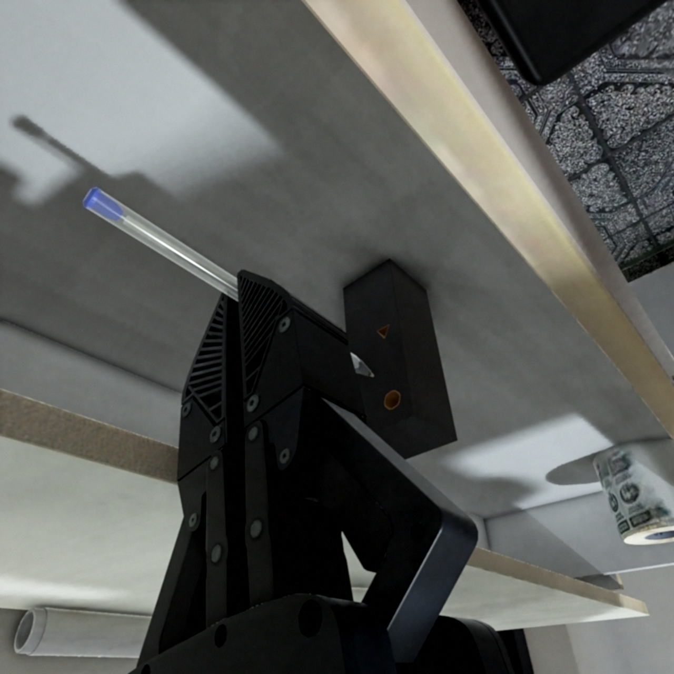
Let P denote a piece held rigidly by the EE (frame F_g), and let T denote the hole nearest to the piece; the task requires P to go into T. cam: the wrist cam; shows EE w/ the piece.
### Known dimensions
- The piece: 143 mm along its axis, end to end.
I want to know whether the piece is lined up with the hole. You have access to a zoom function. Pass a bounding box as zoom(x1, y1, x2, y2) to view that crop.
zoom(320, 340, 420, 440)
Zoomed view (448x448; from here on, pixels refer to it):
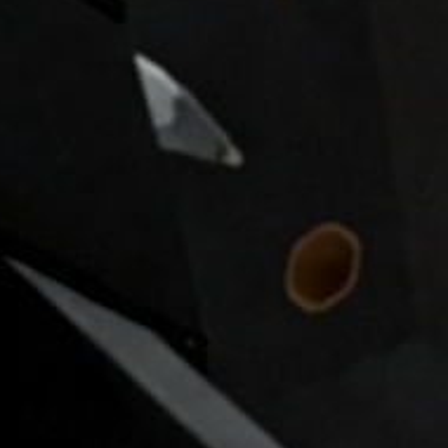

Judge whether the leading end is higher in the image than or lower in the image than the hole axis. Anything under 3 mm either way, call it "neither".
Higher

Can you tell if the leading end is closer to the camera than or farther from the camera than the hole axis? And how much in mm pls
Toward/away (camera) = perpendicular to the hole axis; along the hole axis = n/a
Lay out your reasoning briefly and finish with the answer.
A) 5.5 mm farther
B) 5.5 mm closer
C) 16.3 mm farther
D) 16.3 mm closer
Leading end at [238, 160], hole at [322, 267]
Gap along the axis ≈ 14.2 mm
Pushed straight in, it lands at [315, 207]
Its miss has a component of 35.9 px farther from the camera
Scale that way ≈ 6.5 px/mm
Offset = 35.9 / 6.5 = 5.5 mm
So: A

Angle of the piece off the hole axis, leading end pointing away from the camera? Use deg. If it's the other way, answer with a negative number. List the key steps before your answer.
If it were straight, the piece would be seen about 46° from end-on
It's seen about 48° from end-on
Its tail end leans 48 - 46 = 2° farther from the camera, so its leading end points closer to the camera
So: -2
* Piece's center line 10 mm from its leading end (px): [179, 123]
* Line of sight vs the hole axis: 43 degrees
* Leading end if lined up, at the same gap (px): [243, 221]
